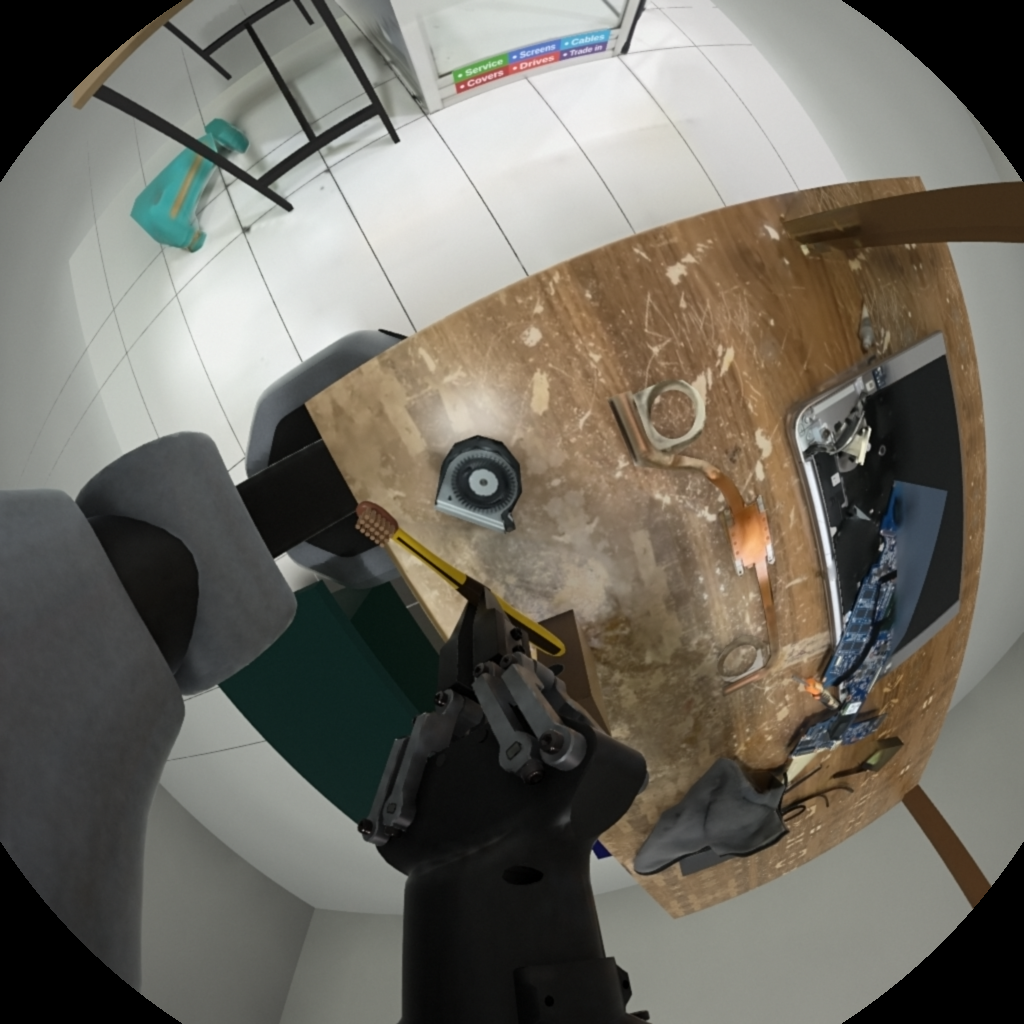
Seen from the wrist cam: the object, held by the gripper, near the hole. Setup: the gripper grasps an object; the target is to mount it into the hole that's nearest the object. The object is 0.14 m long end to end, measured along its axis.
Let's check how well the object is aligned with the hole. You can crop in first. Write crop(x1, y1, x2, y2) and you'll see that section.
crop(510, 590, 640, 720)
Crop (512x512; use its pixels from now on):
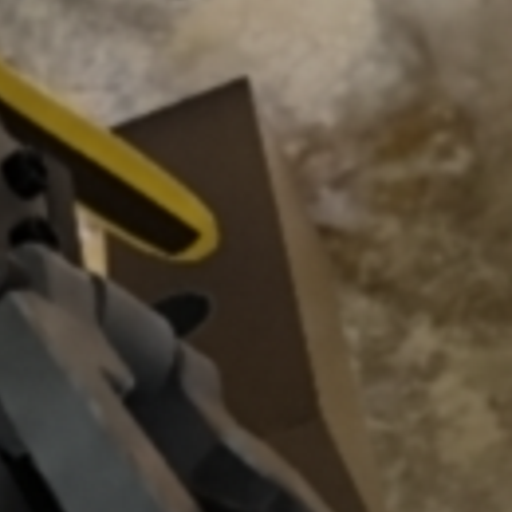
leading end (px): [206, 247]
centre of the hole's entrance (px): [171, 318]
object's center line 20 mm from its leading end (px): [119, 189]
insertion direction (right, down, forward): [0.41, 0.88, 0.25]
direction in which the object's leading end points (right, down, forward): [0.67, 0.60, 0.44]
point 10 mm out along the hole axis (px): [146, 271]
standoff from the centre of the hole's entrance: 12.0 mm
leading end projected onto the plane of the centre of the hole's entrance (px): [234, 304]
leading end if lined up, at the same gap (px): [141, 261]
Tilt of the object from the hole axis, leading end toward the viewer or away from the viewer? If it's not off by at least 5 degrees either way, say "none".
away
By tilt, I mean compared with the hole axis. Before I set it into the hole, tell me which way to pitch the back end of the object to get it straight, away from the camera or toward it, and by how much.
Away from the camera by 12.0°
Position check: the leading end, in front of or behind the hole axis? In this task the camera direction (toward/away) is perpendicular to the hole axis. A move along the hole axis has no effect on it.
in front
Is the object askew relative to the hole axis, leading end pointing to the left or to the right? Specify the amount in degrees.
right, 21.5 degrees
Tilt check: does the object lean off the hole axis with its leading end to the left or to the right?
right
